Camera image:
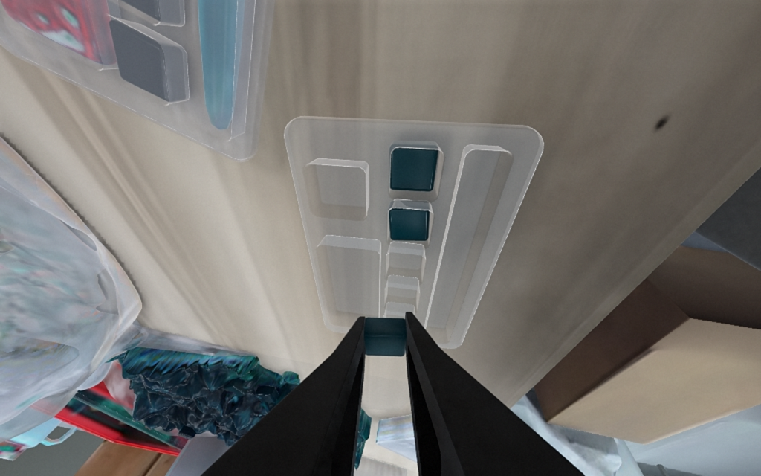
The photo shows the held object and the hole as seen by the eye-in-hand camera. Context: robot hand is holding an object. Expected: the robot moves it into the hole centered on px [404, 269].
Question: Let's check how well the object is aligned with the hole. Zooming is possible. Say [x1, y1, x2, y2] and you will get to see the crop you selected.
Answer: [300, 230, 450, 380]
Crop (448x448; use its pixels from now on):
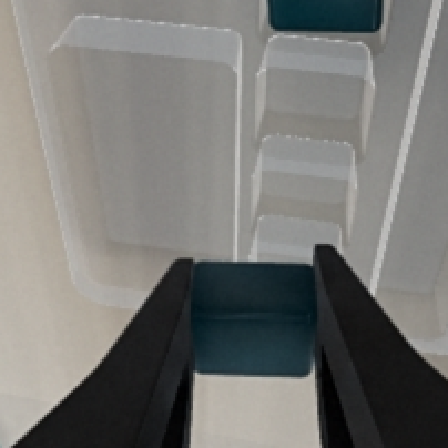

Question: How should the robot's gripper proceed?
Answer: Swing the object's tail end 7° left, pivoting on its leading end. Shift the object 6.7 mm right and 12.3 mm toward the camera. Then push it straight in.

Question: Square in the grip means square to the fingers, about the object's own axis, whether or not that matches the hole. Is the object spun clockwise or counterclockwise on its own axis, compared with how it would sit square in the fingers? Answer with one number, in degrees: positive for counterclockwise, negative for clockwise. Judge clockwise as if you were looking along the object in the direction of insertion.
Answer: -1
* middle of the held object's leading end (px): (253, 291)
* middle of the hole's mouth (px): (311, 119)
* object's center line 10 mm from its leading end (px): (252, 350)
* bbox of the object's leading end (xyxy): [190, 254, 317, 325]
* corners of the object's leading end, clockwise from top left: (190, 254), (317, 257), (310, 325), (195, 322)
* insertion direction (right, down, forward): [0.14, -0.58, 0.80]
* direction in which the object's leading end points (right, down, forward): [0.03, -0.60, 0.80]

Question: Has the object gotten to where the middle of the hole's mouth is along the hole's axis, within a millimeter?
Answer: no
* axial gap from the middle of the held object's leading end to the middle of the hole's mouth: 30.2 mm
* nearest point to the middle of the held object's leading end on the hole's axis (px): (300, 253)
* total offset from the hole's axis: 14.0 mm
